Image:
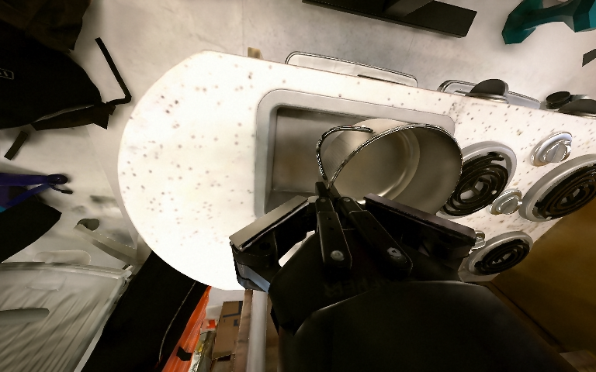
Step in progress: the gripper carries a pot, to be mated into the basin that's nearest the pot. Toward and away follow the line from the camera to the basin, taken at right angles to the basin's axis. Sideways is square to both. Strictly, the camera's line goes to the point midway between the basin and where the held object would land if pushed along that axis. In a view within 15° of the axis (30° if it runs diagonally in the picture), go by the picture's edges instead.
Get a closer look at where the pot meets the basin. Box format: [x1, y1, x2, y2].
[236, 0, 596, 360]
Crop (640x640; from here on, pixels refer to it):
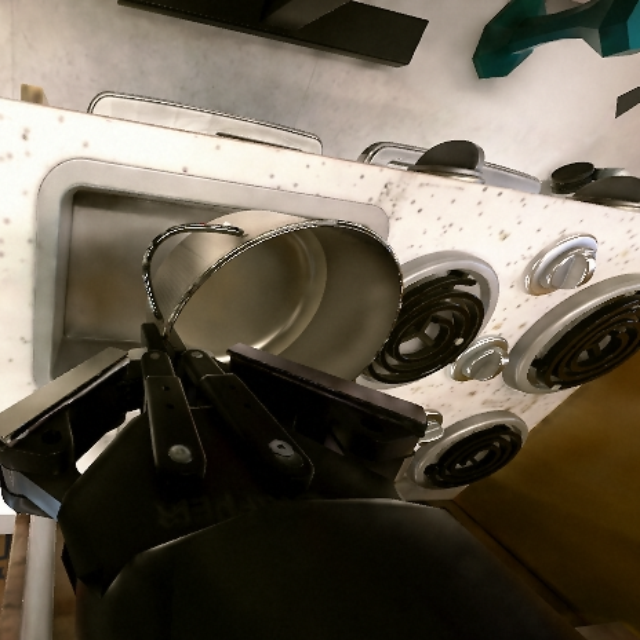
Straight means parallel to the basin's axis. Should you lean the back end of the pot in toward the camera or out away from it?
toward
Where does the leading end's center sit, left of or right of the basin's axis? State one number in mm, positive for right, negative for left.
22.3
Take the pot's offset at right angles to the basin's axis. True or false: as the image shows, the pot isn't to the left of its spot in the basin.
True
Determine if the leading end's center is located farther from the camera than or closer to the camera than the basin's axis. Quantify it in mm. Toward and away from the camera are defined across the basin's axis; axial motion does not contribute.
closer, 11.3 mm
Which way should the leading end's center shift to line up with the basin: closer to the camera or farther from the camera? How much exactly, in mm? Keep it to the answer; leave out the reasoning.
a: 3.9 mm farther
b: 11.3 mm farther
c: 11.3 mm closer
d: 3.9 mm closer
b
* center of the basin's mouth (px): (200, 315)
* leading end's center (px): (226, 297)
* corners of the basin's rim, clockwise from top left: (61, 182), (377, 228), (285, 396), (49, 388)
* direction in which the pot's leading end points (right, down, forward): [-0.13, -0.52, 0.84]
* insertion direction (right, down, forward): [-0.11, -0.50, 0.86]
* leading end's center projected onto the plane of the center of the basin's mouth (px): (214, 286)
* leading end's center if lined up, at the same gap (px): (209, 327)
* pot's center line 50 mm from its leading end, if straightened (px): (265, 333)
